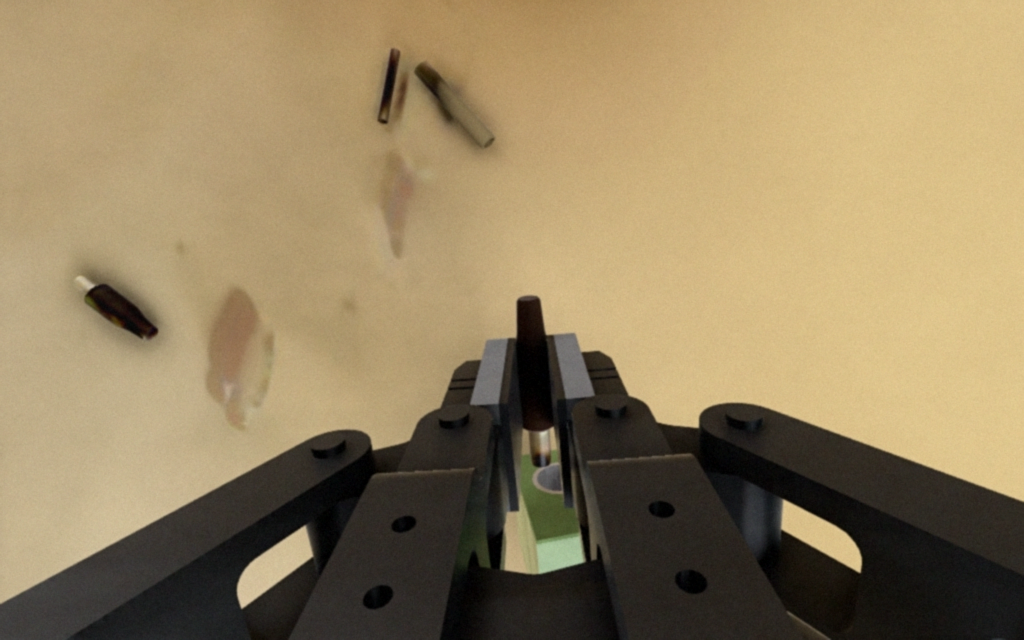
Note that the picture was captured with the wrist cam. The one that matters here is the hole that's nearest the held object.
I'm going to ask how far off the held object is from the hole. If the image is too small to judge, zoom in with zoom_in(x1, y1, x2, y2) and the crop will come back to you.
zoom_in(440, 300, 670, 530)
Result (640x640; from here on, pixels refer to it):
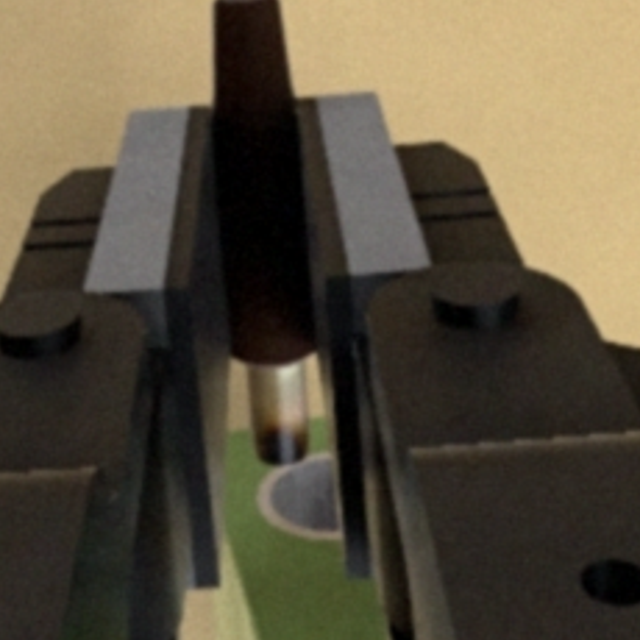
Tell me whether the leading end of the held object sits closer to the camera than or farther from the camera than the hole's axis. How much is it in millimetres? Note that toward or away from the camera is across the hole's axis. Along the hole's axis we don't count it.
2 mm closer
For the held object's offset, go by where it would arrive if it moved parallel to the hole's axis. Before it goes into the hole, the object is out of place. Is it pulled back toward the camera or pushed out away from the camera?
Pulled back
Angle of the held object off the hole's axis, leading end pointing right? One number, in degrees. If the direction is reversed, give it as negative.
0
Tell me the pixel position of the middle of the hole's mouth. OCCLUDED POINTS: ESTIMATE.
[329, 493]
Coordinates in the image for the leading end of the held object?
[281, 450]
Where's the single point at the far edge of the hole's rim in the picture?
[326, 459]
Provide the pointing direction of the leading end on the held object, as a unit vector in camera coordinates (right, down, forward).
[0.09, 0.95, 0.30]
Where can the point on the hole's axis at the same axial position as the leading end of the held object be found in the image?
[325, 436]
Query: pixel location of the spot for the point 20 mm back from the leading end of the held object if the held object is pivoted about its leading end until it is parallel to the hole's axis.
[265, 251]
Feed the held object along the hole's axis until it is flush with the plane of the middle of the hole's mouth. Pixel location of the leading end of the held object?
[286, 508]
